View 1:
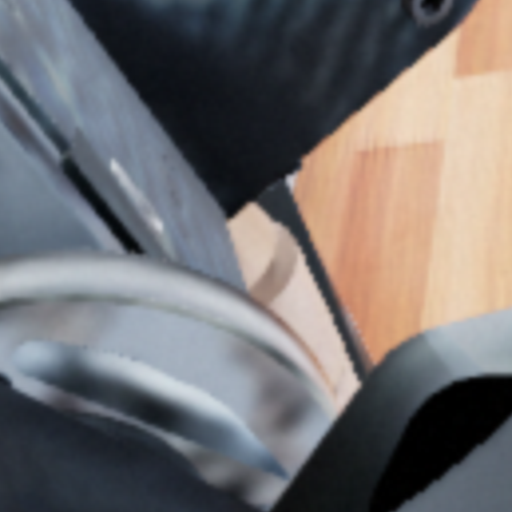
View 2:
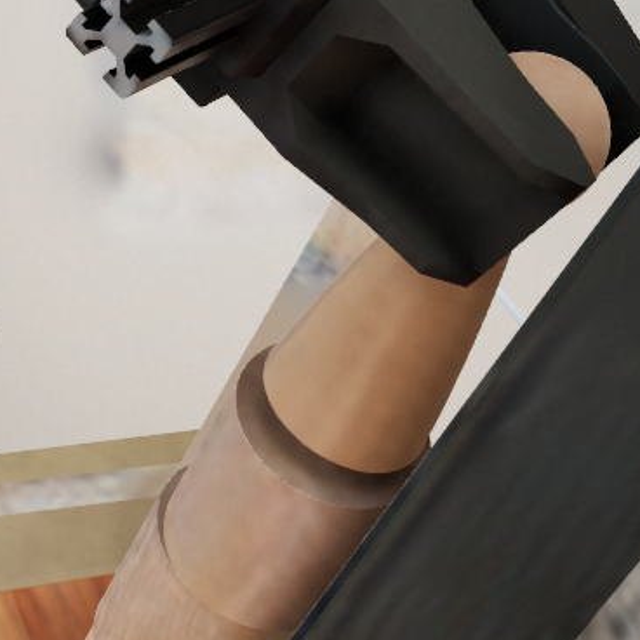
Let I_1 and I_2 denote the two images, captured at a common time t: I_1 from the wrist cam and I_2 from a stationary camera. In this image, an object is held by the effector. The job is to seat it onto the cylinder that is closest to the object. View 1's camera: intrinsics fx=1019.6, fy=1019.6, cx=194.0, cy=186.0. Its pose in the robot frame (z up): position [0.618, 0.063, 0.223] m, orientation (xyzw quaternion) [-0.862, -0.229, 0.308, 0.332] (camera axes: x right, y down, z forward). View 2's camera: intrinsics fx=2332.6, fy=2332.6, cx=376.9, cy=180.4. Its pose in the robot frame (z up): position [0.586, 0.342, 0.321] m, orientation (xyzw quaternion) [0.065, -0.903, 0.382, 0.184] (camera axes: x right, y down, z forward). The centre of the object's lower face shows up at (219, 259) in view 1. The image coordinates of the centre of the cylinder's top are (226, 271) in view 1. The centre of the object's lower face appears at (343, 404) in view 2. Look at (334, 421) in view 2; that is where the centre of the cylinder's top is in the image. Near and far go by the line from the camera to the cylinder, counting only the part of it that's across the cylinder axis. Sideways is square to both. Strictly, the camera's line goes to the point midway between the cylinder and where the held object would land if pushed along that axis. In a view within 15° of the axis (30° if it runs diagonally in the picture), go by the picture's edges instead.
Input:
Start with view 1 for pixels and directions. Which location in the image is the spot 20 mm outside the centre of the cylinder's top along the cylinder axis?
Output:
(186, 196)
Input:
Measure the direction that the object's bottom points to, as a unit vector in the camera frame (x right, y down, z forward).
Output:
[0.49, 0.66, 0.57]
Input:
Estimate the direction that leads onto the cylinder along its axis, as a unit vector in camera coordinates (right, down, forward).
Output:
[0.38, 0.71, 0.59]
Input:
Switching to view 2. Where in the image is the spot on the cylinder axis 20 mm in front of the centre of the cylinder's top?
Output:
(391, 328)
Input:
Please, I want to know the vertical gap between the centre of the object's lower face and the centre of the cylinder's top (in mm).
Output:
3.4
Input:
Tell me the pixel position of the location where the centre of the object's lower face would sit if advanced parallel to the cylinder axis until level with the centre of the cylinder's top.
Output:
(334, 419)
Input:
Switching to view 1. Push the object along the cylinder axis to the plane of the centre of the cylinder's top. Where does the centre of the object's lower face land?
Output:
(226, 271)
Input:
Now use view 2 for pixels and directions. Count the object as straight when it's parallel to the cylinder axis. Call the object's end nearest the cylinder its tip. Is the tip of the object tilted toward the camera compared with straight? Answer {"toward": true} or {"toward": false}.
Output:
{"toward": true}
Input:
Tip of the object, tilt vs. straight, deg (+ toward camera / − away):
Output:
7.0°
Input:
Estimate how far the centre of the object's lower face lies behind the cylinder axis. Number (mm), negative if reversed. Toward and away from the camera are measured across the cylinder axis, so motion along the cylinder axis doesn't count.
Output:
0.2
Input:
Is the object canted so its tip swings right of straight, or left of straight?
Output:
Left
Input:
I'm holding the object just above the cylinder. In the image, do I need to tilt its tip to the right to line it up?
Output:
Yes
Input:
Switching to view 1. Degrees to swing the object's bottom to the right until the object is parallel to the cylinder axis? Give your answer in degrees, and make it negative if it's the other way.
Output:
-7.2
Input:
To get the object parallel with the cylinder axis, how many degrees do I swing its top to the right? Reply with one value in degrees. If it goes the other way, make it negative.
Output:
7.2
